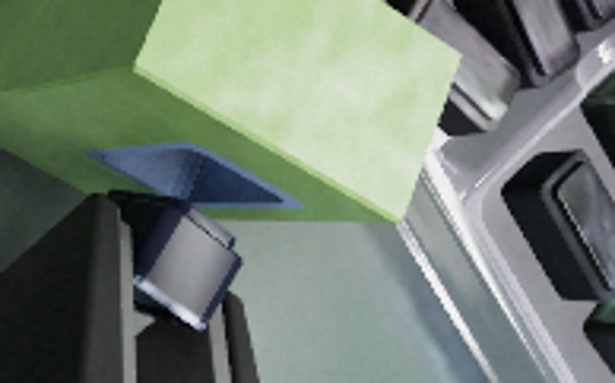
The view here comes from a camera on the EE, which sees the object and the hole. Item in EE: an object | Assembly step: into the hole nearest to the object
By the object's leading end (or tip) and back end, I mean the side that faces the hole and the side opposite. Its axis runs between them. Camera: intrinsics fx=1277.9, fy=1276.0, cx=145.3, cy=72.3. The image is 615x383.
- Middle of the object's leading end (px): (171, 212)
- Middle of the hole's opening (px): (187, 178)
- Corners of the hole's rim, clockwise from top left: (95, 155), (193, 147), (291, 203), (183, 203)
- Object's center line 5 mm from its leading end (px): (152, 243)
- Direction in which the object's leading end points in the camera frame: [0.51, -0.81, 0.28]
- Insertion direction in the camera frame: [0.38, -0.88, 0.29]
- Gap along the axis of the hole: 4.1 mm
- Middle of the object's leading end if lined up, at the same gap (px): (176, 205)
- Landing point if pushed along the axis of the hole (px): (182, 186)
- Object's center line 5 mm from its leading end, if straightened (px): (157, 245)

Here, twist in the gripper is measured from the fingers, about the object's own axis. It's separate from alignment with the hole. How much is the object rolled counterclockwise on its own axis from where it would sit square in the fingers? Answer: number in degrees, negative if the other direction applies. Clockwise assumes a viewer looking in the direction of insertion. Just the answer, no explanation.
1.2

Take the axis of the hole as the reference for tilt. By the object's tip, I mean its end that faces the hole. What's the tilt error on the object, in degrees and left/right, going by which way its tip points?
8.5° right

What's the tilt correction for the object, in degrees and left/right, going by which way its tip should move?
8.5° left

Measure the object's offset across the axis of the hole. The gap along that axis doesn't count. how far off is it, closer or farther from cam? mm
farther, 6.2 mm

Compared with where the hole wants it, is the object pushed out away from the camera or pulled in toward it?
Pushed out

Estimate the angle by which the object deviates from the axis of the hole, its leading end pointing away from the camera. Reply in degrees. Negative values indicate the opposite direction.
0.4
